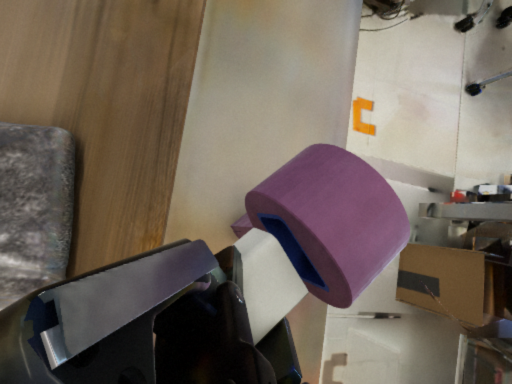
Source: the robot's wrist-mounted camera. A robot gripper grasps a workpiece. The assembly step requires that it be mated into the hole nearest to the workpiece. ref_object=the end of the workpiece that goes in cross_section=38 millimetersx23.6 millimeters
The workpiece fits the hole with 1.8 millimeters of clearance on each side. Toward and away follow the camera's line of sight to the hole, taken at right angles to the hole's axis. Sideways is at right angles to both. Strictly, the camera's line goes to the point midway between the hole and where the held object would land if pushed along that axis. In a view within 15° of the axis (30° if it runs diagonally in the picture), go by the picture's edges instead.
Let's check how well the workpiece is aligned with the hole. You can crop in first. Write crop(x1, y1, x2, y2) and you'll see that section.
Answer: crop(210, 180, 340, 310)
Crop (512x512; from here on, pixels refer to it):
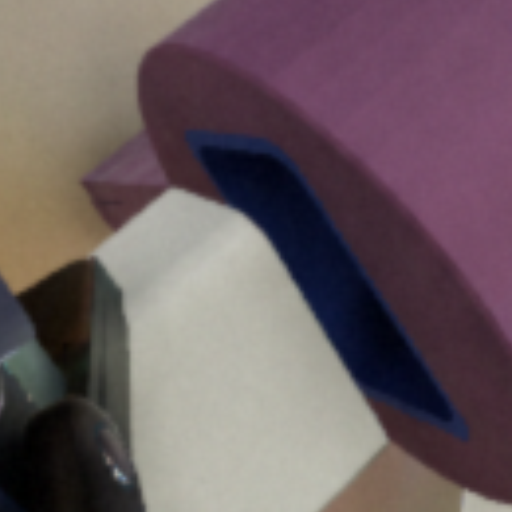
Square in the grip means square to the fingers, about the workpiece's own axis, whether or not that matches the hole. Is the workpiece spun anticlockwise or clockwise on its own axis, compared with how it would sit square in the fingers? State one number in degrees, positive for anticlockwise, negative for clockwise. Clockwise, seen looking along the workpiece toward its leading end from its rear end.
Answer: -2
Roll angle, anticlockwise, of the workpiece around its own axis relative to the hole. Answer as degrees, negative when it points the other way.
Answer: -6
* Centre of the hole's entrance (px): [320, 279]
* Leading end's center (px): [281, 311]
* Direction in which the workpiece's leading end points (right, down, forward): [0.75, -0.58, 0.31]
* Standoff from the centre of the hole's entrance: 6.7 mm
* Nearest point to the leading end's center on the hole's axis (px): [283, 313]
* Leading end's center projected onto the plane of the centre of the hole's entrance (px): [319, 277]
